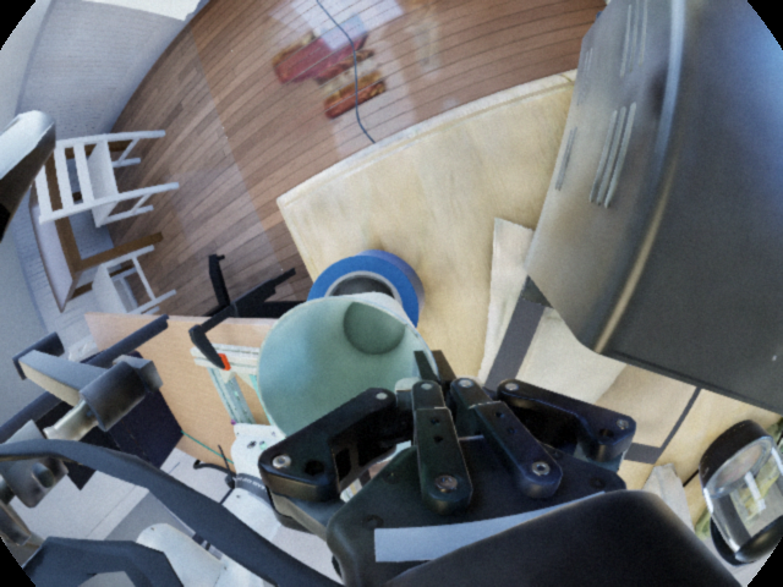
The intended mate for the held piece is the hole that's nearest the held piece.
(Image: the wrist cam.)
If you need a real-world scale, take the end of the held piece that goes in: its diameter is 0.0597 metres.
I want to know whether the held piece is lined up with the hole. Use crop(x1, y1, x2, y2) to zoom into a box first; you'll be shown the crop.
crop(300, 190, 500, 390)
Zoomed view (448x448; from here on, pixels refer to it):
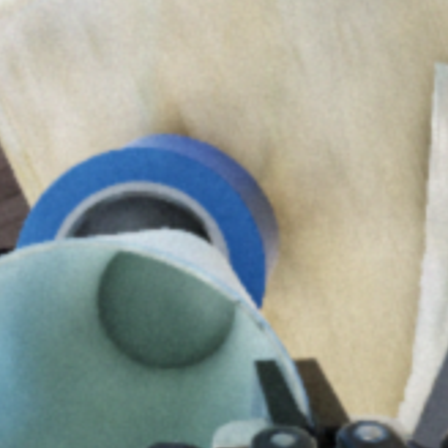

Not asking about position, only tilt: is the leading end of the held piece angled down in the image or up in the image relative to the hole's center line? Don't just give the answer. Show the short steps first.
Leading end at (166, 301)
50 mm back along its center line: (148, 339)
If it were straight, that would be at (167, 302)
The difference has a component of 38.1 px down in the image
At about 3.21 px/mm, that's 38.1 / 3.21 = 11.9 mm
Its rear end leans asin(11.9 / 50) = 14° that way, so its leading end points up in the image
Final answer: Up

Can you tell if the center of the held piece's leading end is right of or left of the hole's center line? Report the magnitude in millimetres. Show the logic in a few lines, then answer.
Leading end at (166, 301), hole at (139, 272)
Gap along the axis ≈ 7.1 mm
Pushed straight in, it lands at (166, 300)
Its miss has a component of 27.8 px right
Scale that way ≈ 2.56 px/mm
Offset = 27.8 / 2.56 = 10.9 mm
Final answer: Right, 10.9 mm

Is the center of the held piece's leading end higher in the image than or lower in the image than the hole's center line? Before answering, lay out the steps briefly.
Leading end at (166, 301), hole at (139, 272)
Gap along the axis ≈ 7.1 mm
Pushed straight in, it lands at (166, 300)
Its miss has a component of 28.2 px down in the image
Scale that way ≈ 2.56 px/mm
Offset = 28.2 / 2.56 = 11.0 mm
Final answer: Lower

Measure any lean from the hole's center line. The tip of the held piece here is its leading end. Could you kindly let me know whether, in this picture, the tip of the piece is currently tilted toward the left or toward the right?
The tip is tilted toward the right.

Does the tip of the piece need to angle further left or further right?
Further left
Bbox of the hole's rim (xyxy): [56, 190, 221, 355]
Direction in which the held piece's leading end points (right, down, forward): [0.06, -0.15, 0.99]
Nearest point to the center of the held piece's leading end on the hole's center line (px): (138, 271)
